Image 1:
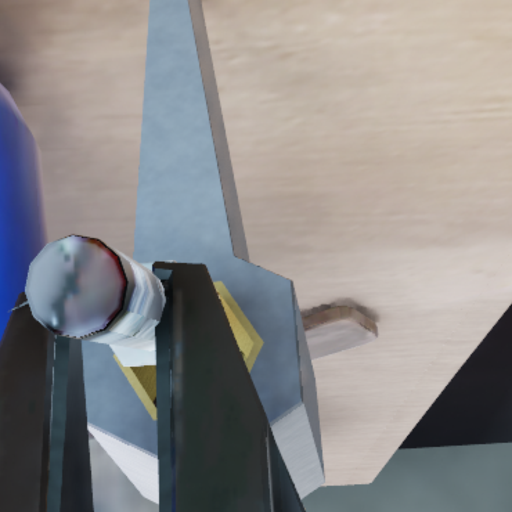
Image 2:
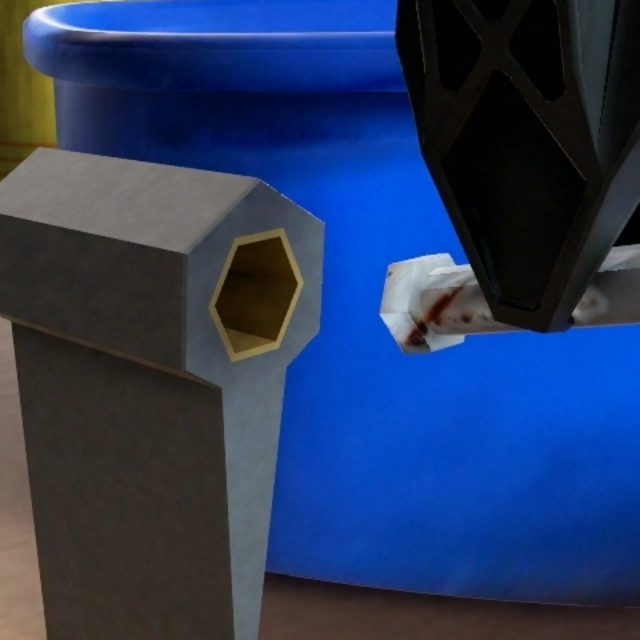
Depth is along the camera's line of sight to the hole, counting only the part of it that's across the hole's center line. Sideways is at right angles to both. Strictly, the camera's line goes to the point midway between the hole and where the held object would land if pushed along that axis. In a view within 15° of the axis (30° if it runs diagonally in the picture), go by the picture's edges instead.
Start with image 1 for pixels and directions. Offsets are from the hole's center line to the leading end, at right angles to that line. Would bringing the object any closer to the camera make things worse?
Yes
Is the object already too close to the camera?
Yes
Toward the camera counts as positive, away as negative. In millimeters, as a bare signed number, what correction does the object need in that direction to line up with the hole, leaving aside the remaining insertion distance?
-2.3
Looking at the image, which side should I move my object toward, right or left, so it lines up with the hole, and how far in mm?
Right, 1.7 mm
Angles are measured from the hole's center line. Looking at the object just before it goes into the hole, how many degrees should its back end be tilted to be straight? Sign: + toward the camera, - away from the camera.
-15°
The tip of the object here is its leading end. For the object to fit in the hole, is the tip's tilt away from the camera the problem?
Yes
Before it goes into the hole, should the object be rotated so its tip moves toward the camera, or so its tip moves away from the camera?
It should be rotated so its tip moves toward the camera.
